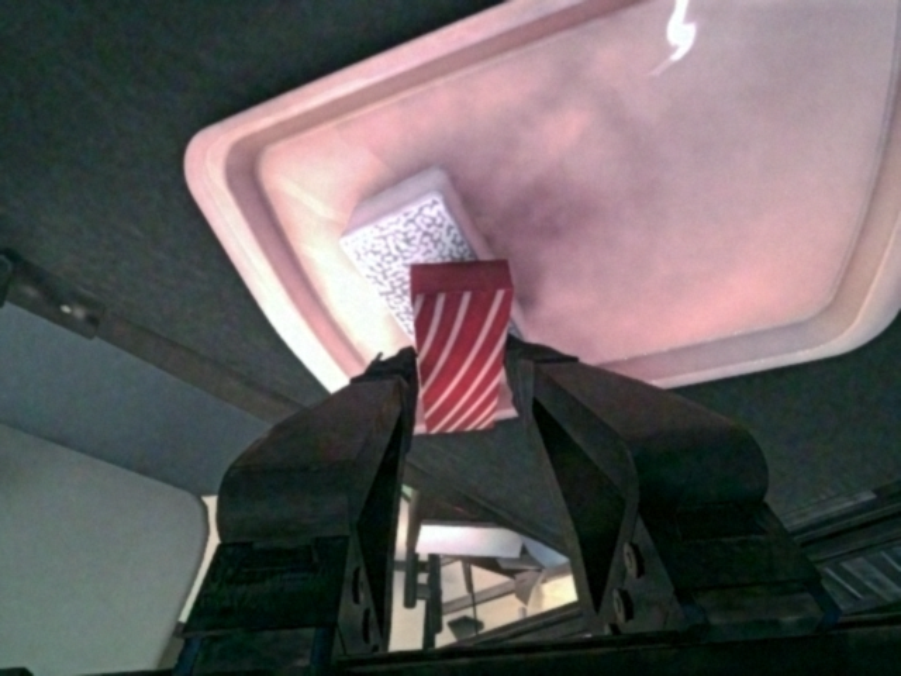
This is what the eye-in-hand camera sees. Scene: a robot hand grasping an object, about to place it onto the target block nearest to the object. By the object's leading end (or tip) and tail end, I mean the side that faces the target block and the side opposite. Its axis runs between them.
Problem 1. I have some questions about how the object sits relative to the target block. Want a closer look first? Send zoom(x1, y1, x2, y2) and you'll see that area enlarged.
zoom(180, 0, 650, 470)
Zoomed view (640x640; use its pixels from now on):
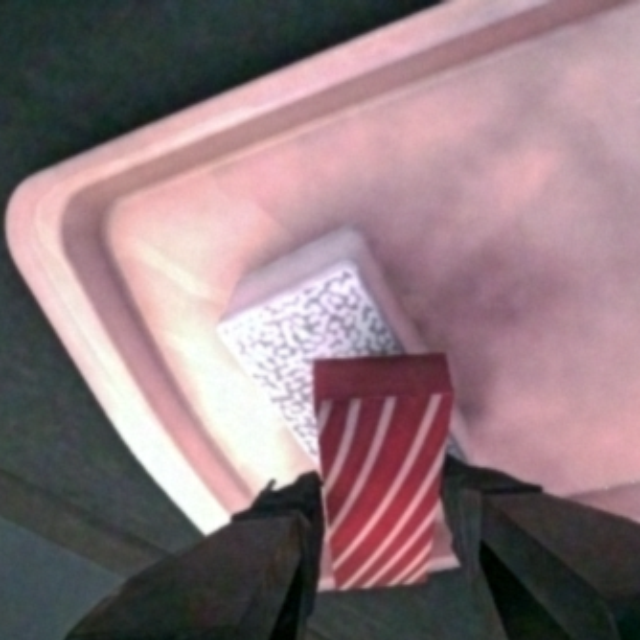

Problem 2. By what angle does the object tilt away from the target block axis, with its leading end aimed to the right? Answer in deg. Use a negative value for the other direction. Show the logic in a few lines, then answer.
Leading end at (378, 471)
10 mm back along its center line: (381, 507)
If it were straight, that would be at (377, 501)
The difference has a component of 4.7 px to the right
At about 4.5 px/mm, that's 4.7 / 4.5 = 1.0 mm
Its tail end leans asin(1.0 / 10) = 6° that way, so its leading end points to the left
Answer: -6

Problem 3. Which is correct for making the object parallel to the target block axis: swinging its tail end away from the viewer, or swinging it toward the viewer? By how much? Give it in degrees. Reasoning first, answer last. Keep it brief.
If it were straight, the object would be seen about 42° from end-on
It's seen about 55° from end-on
Its tail end leans 55 - 42 = 13° away from the viewer, so its leading end points toward the viewer
Answer: Toward, 13°

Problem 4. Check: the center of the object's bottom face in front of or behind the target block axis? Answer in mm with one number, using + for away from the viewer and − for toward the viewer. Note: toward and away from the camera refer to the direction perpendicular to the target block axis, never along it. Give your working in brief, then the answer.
Leading end at (378, 471), target block at (356, 415)
Gap along the axis ≈ 15.1 mm
Pushed straight on, it lands at (379, 430)
Its miss has a component of 13.2 px away from the viewer
Scale that way ≈ 3.18 px/mm
Offset = 13.2 / 3.18 = 4.2 mm
Answer: 4.2

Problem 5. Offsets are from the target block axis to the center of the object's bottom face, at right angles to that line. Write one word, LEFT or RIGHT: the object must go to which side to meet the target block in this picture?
LEFT

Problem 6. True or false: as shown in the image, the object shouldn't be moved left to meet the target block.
False

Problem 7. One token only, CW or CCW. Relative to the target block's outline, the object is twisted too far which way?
CW

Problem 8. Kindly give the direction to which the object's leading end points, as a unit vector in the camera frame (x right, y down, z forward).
[-0.06, -0.81, 0.59]
